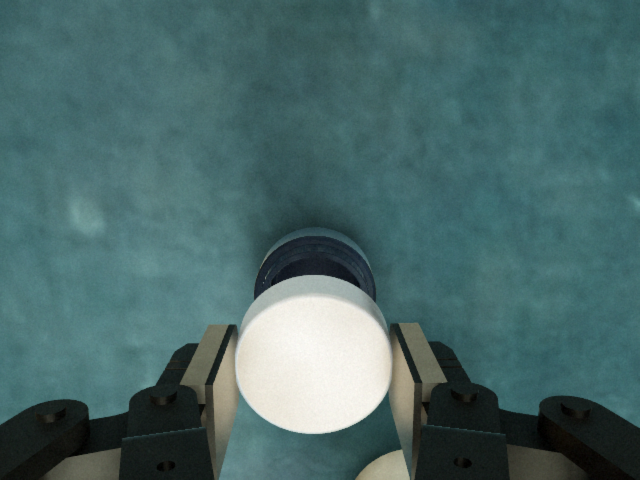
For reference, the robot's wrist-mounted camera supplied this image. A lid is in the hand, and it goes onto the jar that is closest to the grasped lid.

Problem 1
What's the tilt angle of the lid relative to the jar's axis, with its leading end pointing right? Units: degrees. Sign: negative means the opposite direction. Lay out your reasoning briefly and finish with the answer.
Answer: Leading end at x=313, y=343
10 mm back along its center line: x=314, y=363
If it were straight, that would be at x=313, y=357
The difference has a component of 0.9 px right
At about 3.98 px/mm, that's 0.9 / 3.98 = 0.2 mm
Its back end leans asin(0.2 / 10) = 1° that way, so its leading end points left
=> -1
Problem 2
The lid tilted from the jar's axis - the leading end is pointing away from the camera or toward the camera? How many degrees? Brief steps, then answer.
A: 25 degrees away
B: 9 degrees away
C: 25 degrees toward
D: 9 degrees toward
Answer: Leading end at x=313, y=343
10 mm back along its center line: x=314, y=363
If it were straight, that would be at x=313, y=357
The difference has a component of 5.6 px away from the camera
At about 3.76 px/mm, that's 5.6 / 3.76 = 1.5 mm
Its back end leans asin(1.5 / 10) = 9° that way, so its leading end points toward the camera
=> D
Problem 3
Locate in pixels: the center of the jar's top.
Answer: x=314, y=306
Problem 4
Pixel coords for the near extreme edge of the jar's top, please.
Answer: x=317, y=250
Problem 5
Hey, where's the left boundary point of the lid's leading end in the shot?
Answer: x=238, y=341
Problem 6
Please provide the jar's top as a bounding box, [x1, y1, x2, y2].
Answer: [258, 251, 370, 358]
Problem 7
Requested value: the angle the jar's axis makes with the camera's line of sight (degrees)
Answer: 17 degrees
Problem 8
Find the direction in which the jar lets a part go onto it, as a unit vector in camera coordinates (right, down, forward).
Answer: [0.01, -0.19, 0.98]
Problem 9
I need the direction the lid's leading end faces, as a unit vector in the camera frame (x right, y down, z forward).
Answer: [-0.01, -0.33, 0.94]
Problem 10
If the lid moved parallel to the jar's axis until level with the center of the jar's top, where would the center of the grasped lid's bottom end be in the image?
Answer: x=315, y=306
